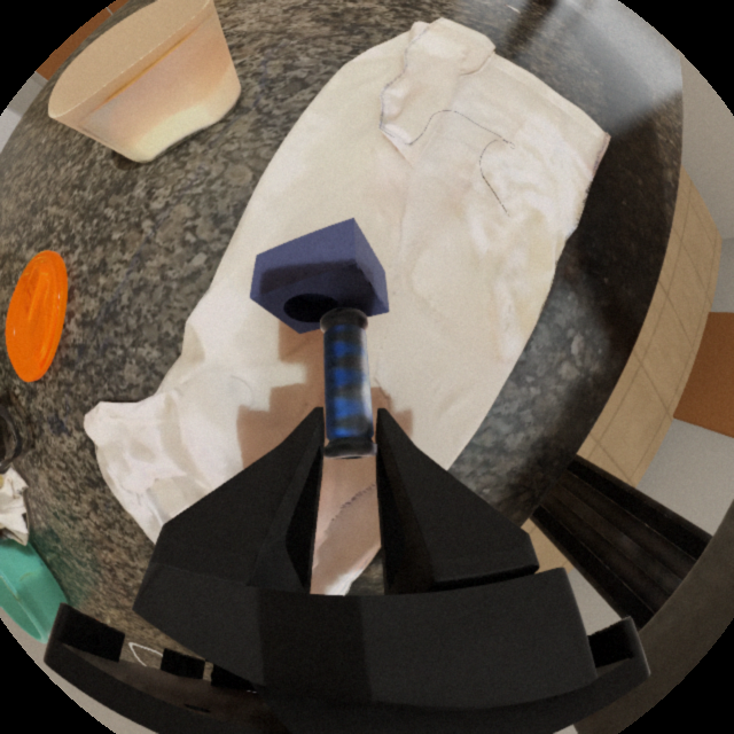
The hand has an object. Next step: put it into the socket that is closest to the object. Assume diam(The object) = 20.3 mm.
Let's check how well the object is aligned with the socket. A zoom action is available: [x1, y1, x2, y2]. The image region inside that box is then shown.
[170, 220, 450, 500]
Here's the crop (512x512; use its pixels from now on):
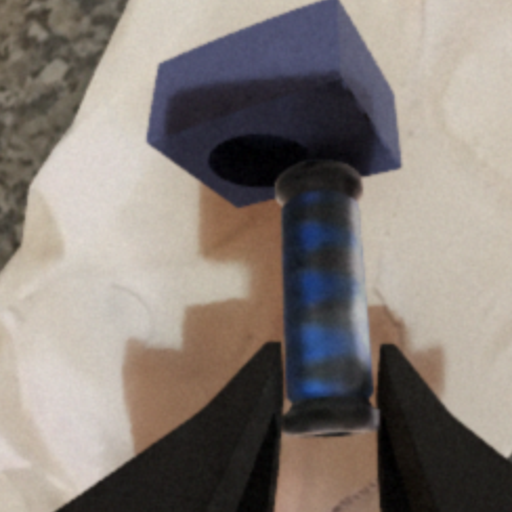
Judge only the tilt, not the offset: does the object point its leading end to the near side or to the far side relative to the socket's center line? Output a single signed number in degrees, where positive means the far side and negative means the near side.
1
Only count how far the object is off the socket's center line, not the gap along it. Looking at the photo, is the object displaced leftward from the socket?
No
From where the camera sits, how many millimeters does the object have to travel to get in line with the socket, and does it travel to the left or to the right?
13.7 mm, to the left
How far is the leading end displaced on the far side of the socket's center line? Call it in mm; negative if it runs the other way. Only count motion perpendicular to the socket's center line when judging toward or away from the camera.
3.6
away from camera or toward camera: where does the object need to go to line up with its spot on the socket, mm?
toward camera, 3.6 mm
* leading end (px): [318, 180]
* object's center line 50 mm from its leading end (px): [330, 394]
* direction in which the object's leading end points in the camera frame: [-0.07, -0.93, 0.35]
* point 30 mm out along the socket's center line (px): [258, 286]
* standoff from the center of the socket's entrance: 2.8 mm
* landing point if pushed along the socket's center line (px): [318, 170]
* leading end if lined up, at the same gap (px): [260, 173]
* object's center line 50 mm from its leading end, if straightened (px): [326, 395]
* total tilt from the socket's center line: 1°
